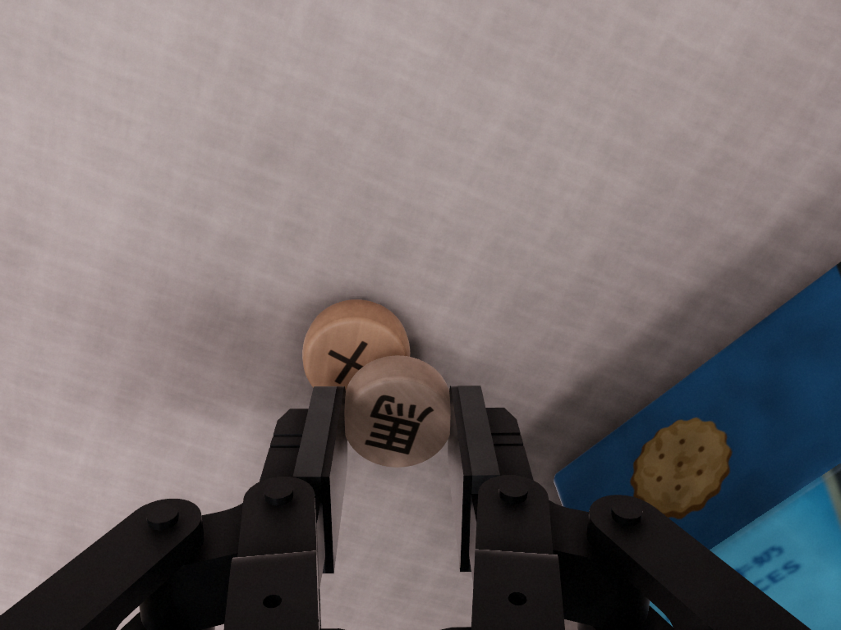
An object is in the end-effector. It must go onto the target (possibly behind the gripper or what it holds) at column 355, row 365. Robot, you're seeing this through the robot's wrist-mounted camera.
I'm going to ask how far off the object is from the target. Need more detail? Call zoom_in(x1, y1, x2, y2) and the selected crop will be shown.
zoom_in(180, 250, 490, 560)
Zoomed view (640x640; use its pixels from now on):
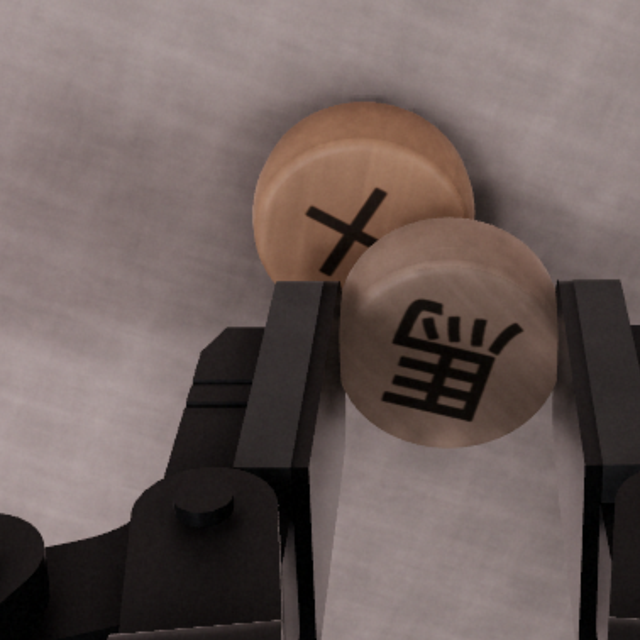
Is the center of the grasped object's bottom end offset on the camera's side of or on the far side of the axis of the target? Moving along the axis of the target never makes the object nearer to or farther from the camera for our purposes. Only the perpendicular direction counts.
Far side
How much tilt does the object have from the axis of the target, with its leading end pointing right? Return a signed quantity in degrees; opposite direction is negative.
0
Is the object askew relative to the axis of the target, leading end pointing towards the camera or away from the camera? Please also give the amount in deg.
Away, 1 degree
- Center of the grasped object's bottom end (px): [449, 307]
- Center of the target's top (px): [362, 237]
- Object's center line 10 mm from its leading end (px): [449, 358]
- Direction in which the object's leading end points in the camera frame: [-0.03, -0.46, 0.89]
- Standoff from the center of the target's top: 3.0 mm
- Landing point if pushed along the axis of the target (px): [448, 292]
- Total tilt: 1 degree
